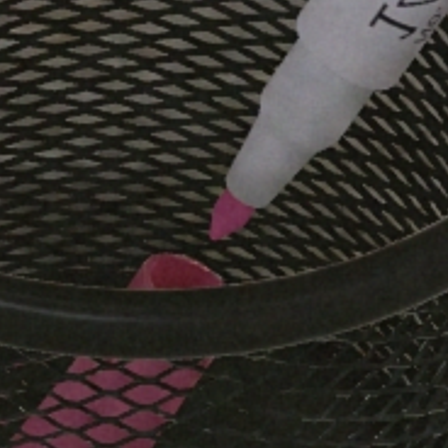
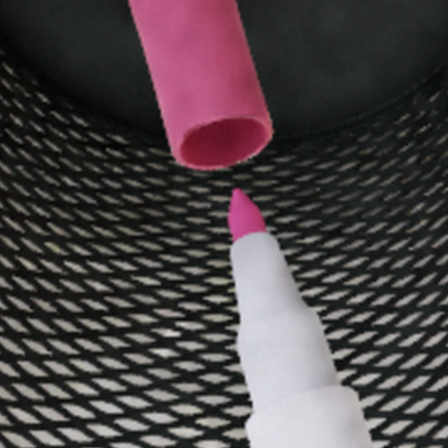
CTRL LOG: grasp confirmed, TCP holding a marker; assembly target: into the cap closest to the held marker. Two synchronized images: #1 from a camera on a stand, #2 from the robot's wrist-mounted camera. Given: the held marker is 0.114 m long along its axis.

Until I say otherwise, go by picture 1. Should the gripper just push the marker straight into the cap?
Yes. It's lined up and straight, so push it straight in.
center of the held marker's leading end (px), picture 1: (213, 237)
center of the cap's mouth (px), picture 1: (192, 291)
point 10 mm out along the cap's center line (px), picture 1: (245, 218)
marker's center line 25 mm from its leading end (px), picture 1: (351, 43)
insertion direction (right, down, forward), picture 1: [-0.50, 0.71, 0.49]
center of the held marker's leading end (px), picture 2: (236, 190)
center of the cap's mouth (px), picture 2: (223, 142)
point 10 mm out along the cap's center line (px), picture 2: (247, 225)
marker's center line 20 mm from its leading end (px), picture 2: (289, 370)
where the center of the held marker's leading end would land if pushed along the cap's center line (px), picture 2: (221, 135)
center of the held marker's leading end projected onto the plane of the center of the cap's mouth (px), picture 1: (178, 286)
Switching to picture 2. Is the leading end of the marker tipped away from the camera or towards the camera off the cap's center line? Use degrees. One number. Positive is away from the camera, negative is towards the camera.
-0.3
